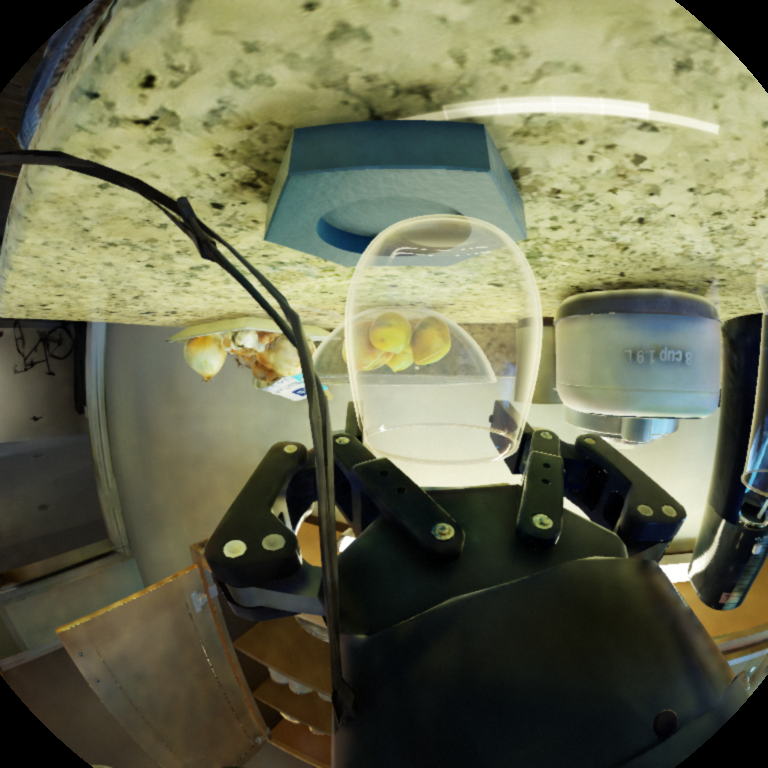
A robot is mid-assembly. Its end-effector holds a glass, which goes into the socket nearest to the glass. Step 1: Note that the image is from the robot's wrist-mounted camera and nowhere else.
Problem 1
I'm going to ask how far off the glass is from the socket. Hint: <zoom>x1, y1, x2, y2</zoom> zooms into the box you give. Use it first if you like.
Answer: <zoom>210, 70, 600, 460</zoom>
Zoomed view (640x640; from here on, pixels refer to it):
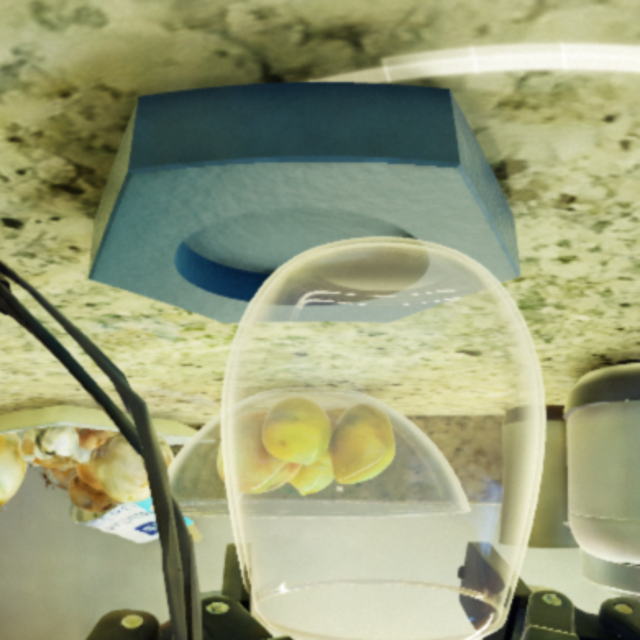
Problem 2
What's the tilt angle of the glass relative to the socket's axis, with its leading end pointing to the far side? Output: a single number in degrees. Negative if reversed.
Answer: -2
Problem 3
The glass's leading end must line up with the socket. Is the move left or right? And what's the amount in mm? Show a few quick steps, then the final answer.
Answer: Leading end at (382, 269), socket at (301, 266)
Gap along the axis ≈ 2.8 mm
Pushed straight in, it lands at (382, 260)
Its miss has a component of 80.4 px right
Scale that way ≈ 3.67 px/mm
Offset = 80.4 / 3.67 = 21.9 mm
Answer: left, 21.9 mm
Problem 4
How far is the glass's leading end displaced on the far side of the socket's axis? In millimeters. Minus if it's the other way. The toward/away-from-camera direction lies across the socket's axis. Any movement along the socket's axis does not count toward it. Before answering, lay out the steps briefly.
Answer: Leading end at (382, 269), socket at (301, 266)
Gap along the axis ≈ 2.8 mm
Pushed straight in, it lands at (382, 260)
Its miss has a component of 6.5 px to the near side
Scale that way ≈ 1.4 px/mm
Offset = 6.5 / 1.4 = 4.6 mm
Answer: -4.6
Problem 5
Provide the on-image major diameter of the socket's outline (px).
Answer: 255 px
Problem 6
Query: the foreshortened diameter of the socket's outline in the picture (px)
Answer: 98 px
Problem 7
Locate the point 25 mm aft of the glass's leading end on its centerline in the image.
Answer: (383, 358)
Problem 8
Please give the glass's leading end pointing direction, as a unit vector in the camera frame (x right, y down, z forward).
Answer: [0.01, -1.00, -0.09]
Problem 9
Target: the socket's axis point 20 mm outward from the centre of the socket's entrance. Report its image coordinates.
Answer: (301, 333)
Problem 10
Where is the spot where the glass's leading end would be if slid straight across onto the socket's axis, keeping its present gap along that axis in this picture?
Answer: (301, 275)
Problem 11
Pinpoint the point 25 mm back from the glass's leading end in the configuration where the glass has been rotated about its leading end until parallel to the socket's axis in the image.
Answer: (384, 357)
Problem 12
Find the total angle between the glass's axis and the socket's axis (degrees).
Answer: 2°
